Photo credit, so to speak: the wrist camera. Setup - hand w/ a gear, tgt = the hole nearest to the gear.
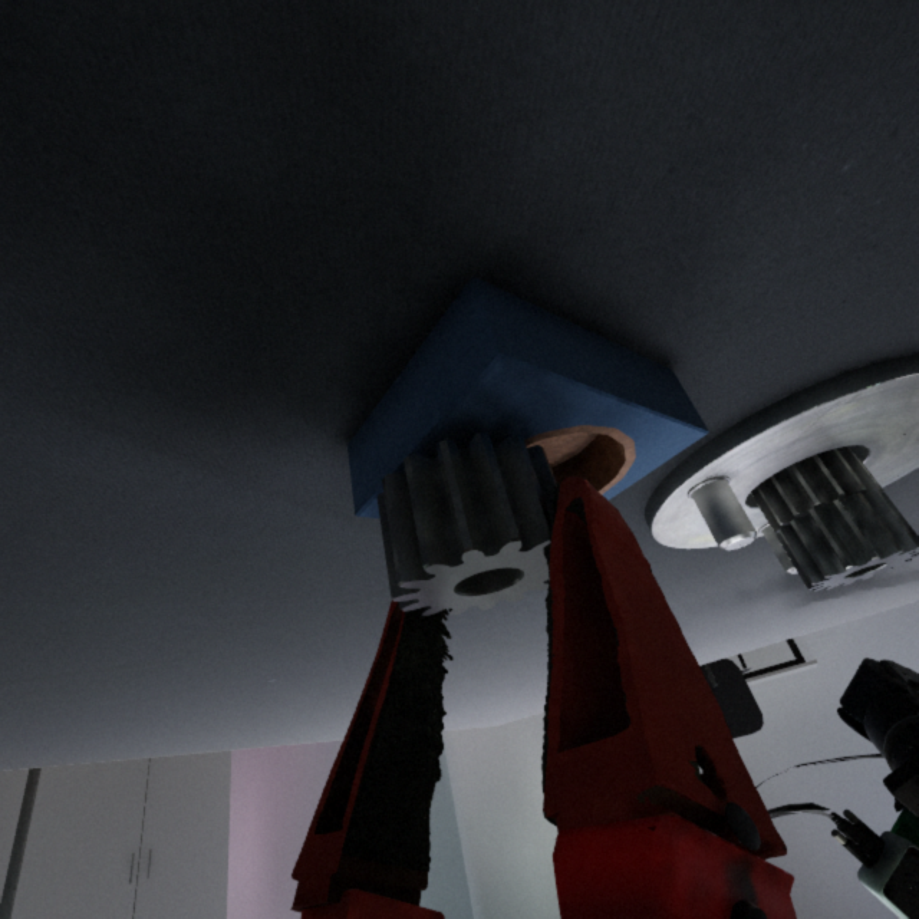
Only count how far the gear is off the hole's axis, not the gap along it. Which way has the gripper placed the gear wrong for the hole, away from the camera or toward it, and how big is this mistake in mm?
Toward the camera, 18.3 mm.

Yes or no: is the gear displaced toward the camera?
Yes

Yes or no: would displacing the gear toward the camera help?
No

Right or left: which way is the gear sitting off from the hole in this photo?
left
